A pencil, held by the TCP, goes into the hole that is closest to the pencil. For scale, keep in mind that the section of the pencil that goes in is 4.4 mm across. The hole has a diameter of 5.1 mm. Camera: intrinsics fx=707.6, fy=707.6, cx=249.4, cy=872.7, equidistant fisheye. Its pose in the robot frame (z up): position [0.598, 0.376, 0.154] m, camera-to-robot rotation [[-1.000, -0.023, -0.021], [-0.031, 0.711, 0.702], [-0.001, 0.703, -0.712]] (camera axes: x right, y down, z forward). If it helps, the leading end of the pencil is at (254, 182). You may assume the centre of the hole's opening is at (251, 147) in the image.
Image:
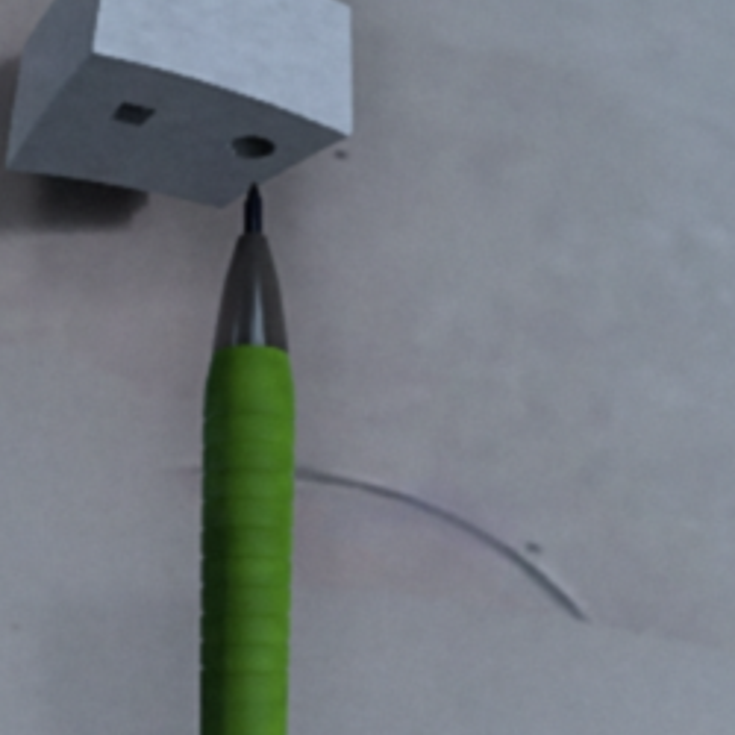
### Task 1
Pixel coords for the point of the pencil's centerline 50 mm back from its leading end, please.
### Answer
(243, 598)
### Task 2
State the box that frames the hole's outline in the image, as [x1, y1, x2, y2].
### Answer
[227, 136, 275, 158]
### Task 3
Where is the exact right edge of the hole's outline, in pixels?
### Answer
(275, 148)
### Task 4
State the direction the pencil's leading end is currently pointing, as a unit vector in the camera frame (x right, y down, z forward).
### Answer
[0.02, -0.91, -0.41]
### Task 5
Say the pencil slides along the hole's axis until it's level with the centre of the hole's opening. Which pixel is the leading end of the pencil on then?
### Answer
(254, 164)
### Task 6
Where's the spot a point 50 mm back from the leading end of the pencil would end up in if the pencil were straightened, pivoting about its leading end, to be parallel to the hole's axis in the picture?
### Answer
(240, 597)
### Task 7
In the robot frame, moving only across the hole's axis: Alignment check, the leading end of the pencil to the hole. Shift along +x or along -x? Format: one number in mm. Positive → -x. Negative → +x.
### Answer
0
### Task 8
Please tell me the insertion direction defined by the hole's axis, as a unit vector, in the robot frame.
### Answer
[0.00, -0.95, -0.33]
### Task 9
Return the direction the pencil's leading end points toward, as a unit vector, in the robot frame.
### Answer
[0.01, -0.94, -0.35]
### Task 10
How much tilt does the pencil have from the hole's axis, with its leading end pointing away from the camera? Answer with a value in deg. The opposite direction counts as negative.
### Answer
1
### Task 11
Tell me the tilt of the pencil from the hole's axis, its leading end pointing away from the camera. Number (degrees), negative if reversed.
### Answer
1
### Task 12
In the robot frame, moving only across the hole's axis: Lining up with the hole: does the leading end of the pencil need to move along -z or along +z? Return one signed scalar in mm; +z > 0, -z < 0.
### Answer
4
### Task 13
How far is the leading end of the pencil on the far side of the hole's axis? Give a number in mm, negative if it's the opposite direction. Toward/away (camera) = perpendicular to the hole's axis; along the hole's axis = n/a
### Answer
4
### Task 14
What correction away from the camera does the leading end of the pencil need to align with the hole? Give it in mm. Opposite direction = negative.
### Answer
-4
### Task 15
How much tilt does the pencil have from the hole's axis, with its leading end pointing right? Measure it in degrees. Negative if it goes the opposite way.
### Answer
0
